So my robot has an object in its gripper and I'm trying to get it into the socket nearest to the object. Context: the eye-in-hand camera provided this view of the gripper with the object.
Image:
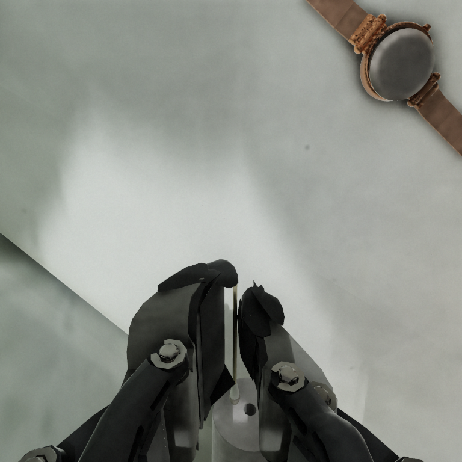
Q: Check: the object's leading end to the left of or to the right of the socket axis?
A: Left
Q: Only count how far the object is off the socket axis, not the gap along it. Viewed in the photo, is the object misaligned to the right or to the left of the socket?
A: Left
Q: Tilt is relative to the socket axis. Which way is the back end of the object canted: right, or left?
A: It's canted left.
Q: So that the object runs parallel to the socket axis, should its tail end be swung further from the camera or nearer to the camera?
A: Nearer
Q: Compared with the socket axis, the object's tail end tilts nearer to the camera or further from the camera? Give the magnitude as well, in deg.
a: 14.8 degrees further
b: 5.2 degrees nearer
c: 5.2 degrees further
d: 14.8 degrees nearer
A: c
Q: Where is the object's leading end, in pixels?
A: [234, 403]
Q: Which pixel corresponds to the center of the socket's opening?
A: [250, 409]
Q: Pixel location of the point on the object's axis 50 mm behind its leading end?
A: [235, 317]
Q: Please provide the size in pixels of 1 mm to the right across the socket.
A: 1.9
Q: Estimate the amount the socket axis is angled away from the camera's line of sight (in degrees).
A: 36.3 degrees
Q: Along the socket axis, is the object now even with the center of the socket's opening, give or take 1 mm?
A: No
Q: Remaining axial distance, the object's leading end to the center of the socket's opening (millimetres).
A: 5 mm
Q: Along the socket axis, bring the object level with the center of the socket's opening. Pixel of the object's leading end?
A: [234, 409]
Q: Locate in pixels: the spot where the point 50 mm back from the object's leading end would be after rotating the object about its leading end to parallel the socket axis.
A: [238, 324]
